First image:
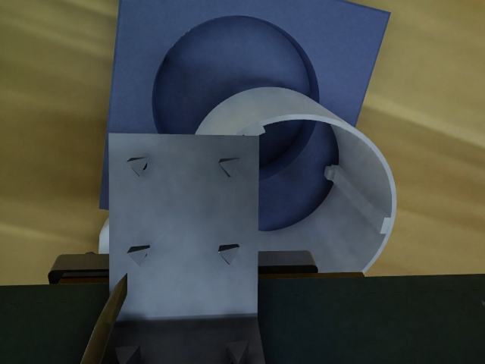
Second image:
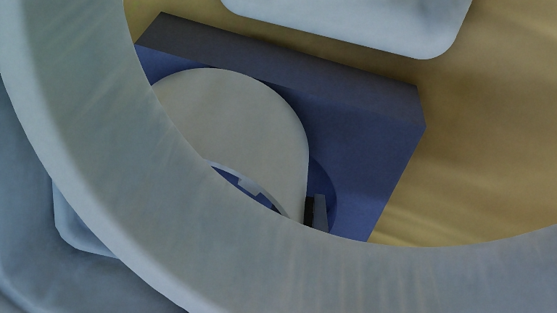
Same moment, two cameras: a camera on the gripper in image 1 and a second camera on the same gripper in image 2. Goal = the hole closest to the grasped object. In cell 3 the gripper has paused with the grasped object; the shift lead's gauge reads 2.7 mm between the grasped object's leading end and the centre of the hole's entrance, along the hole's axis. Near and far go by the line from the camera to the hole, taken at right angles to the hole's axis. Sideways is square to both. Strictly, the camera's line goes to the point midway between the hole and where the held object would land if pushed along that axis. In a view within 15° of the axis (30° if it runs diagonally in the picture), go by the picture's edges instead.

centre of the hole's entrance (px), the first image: (237, 106)
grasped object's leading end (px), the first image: (266, 166)
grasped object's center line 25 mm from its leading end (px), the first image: (275, 184)
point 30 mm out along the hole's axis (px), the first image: (245, 118)
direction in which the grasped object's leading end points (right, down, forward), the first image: [-0.10, -0.37, 0.92]
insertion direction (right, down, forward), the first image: [-0.12, -0.35, 0.93]
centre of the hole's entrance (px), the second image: (250, 204)
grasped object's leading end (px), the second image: (217, 152)
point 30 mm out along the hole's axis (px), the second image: (240, 248)
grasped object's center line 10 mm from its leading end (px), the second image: (213, 164)
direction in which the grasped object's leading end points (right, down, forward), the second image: [0.09, -0.56, 0.82]
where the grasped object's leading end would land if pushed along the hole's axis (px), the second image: (218, 148)
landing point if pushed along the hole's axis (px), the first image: (265, 164)

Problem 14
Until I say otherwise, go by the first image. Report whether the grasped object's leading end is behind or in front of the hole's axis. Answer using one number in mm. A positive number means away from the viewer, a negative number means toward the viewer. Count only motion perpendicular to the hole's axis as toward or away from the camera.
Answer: 34.7

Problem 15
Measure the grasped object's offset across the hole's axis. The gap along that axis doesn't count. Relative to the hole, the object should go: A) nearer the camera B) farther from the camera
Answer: A

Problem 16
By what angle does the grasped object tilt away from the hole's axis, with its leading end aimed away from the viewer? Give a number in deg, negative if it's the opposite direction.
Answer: -1

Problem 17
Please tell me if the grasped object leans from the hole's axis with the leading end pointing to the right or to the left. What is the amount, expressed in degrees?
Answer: 1 degree right

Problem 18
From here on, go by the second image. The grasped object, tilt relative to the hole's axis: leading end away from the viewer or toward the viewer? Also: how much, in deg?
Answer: 1 degree away
